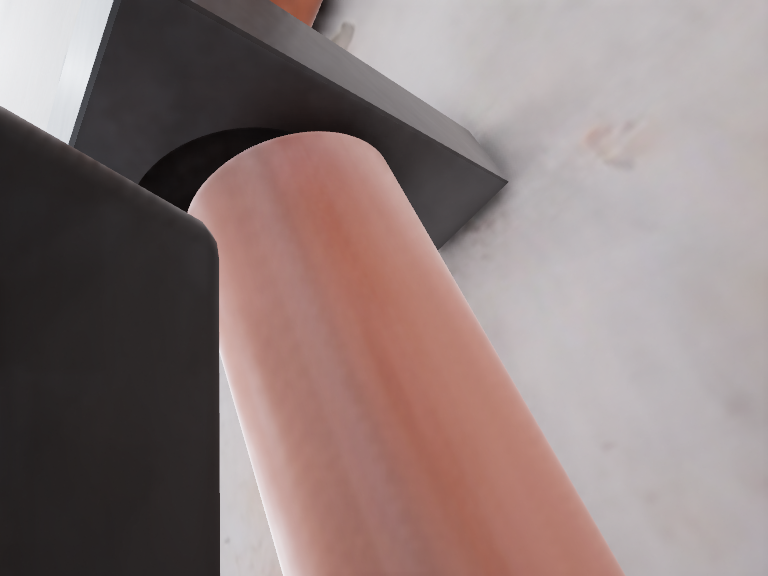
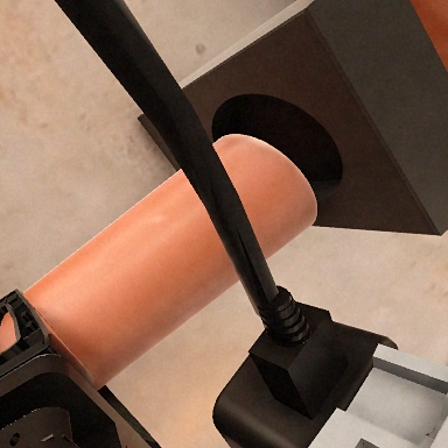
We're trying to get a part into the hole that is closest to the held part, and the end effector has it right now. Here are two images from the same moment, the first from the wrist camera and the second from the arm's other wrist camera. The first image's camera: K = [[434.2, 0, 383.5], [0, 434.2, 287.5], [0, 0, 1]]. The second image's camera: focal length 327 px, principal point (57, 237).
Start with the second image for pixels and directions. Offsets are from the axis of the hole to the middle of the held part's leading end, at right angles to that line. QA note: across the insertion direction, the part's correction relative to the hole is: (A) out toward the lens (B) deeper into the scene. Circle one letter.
A
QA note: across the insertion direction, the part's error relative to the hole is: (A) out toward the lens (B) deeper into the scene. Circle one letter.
B
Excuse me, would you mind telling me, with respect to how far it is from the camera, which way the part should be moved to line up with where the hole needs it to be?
Nearer the camera
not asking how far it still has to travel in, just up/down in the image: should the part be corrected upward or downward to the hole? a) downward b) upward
b
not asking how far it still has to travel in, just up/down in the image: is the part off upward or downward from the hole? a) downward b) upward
a
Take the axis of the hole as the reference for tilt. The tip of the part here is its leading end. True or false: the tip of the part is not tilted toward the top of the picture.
True
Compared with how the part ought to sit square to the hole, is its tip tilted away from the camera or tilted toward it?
Toward it
